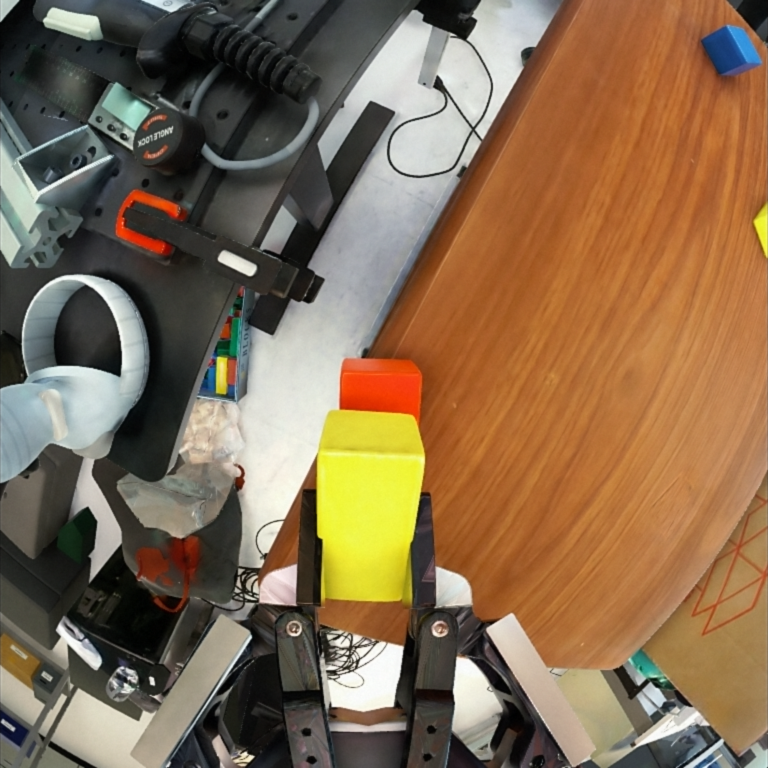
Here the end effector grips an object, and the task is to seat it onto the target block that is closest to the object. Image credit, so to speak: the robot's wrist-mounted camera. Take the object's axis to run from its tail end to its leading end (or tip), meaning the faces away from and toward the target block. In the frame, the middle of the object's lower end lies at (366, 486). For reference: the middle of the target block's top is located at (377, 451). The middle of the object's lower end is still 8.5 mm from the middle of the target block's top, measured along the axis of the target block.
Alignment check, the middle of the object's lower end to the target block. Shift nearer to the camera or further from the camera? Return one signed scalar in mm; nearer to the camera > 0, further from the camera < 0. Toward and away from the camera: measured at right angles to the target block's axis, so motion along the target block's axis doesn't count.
+10.0
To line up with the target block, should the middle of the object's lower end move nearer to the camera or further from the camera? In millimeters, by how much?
nearer, 10.0 mm
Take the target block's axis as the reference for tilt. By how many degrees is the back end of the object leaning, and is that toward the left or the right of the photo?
2°, toward the left.
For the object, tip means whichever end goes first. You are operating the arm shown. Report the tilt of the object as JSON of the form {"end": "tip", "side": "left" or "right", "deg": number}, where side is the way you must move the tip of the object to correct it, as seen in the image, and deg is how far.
{"end": "tip", "side": "left", "deg": 2}
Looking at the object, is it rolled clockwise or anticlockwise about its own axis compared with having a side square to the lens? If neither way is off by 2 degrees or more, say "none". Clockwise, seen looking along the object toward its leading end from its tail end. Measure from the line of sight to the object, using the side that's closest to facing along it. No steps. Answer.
clockwise
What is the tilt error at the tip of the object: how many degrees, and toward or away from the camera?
5° toward the camera
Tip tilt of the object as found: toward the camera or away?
As found, the tip is tilted 5° toward the camera.
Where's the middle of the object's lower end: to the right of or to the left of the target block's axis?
left
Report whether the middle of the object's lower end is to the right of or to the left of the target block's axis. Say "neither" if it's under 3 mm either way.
left
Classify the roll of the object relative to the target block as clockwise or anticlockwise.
clockwise
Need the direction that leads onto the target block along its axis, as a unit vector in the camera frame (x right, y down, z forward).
[-0.07, -0.23, 0.97]
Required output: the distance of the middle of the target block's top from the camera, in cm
14.4 cm
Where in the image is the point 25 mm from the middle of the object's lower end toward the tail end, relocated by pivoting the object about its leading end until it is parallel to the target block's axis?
(368, 525)
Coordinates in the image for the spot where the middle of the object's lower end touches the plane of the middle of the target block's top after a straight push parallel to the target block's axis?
(365, 476)
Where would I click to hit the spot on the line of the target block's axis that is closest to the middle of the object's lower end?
(379, 460)
